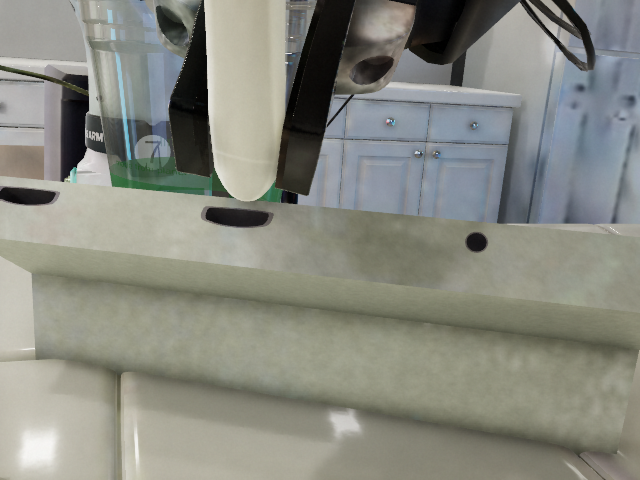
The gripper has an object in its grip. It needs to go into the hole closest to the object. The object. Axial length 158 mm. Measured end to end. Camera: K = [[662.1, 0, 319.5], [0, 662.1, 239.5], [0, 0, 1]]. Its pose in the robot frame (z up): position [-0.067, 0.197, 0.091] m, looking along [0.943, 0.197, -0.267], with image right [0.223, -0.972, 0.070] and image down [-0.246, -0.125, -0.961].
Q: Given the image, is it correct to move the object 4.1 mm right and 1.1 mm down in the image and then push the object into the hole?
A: Not yet. That move goes the wrong way. Tilt the object's back end 14.4 degrees left, pivoting on its leading end. Move the object 4.1 mm left and 1.1 mm down in the image. Then push it straight in.
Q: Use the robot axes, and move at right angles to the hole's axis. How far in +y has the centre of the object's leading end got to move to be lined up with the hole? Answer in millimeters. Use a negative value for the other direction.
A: 3.9
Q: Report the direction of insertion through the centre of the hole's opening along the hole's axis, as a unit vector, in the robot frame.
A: [0.82, 0.00, -0.57]
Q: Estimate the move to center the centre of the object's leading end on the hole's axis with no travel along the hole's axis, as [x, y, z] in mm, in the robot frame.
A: [-1.0, 3.9, -1.5]
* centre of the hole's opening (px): (236, 217)
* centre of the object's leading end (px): (245, 198)
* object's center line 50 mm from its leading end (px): (245, 63)
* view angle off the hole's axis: 27.2 degrees
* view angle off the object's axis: 23.2 degrees
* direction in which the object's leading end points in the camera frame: [-0.11, 0.34, 0.94]
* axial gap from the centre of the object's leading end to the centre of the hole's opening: 8.1 mm
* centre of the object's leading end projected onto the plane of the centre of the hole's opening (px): (254, 212)
